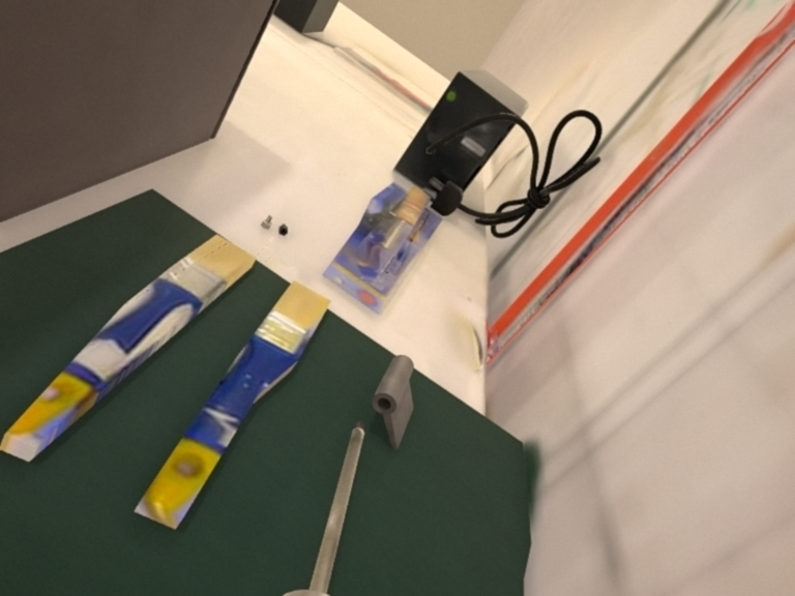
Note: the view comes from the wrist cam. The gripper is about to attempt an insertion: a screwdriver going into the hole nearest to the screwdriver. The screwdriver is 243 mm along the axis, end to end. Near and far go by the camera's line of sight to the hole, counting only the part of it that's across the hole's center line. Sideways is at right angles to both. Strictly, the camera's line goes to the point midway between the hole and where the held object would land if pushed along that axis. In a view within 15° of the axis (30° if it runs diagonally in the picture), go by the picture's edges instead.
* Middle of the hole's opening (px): (384, 403)
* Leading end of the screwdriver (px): (360, 422)
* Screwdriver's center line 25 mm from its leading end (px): (354, 450)
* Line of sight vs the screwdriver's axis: 32.6°
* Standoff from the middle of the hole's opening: 17.6 mm
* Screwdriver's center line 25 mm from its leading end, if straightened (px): (345, 452)
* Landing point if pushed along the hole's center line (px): (370, 403)
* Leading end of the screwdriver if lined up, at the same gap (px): (375, 422)
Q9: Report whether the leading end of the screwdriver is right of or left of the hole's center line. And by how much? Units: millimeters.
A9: 6.9 mm left
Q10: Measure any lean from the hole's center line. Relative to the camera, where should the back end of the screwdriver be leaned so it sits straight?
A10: Away from the camera
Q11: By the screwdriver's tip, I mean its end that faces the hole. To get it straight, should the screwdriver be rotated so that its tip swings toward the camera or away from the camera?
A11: Toward the camera
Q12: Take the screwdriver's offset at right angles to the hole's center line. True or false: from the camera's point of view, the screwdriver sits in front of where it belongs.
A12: False
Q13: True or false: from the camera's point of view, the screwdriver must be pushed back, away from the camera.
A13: False
